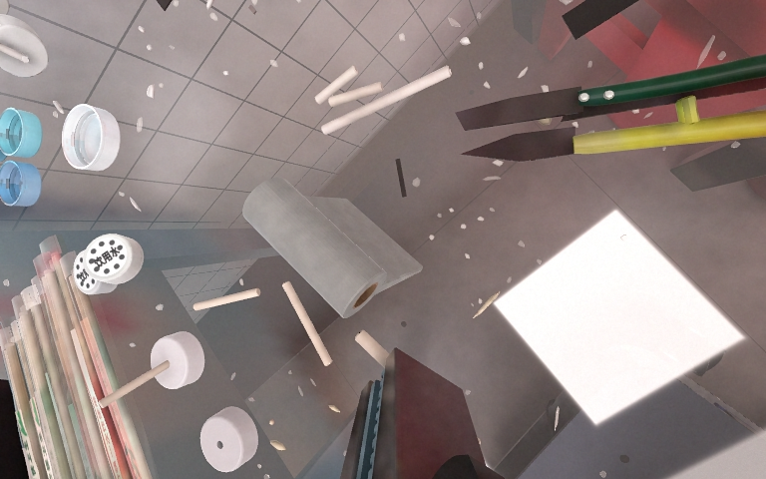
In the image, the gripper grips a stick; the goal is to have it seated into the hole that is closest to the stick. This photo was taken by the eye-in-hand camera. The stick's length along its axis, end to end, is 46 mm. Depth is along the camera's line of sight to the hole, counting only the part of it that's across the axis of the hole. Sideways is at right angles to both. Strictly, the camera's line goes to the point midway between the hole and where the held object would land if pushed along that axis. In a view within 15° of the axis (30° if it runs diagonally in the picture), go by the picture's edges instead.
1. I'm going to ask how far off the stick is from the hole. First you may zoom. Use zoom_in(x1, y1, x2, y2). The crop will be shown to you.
zoom_in(280, 250, 390, 360)
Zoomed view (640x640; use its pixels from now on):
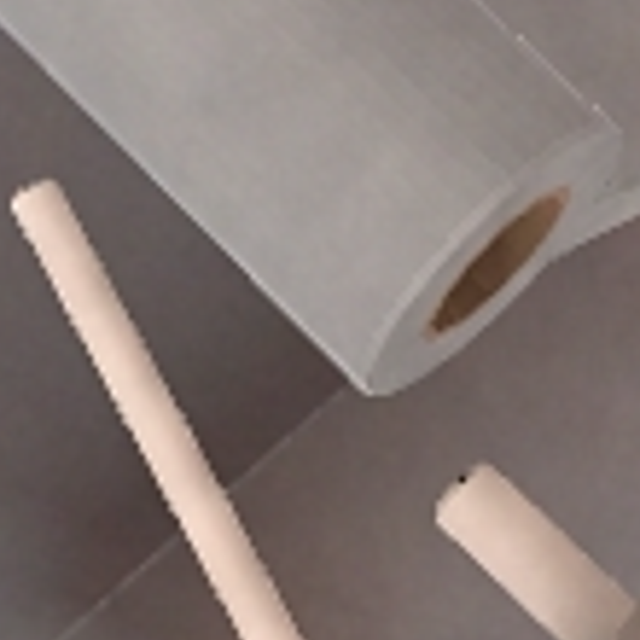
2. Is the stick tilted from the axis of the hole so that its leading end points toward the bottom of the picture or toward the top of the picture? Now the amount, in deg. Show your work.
Leading end at (457, 487)
10 mm back along its center line: (594, 617)
If it were straight, that would be at (590, 622)
The difference has a component of 5.8 px toward the top of the picture
At about 19.51 px/mm, that's 5.8 / 19.51 = 0.3 mm
Its rear end leans asin(0.3 / 10) = 2° that way, so its leading end points toward the bottom of the picture
Answer: Down, 2°
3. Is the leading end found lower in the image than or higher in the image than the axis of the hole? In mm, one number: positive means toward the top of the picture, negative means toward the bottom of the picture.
-10.0
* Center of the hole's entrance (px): (498, 263)
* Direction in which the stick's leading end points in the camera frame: [-0.73, -0.61, 0.30]
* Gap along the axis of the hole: 6.5 mm
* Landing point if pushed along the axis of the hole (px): (374, 402)
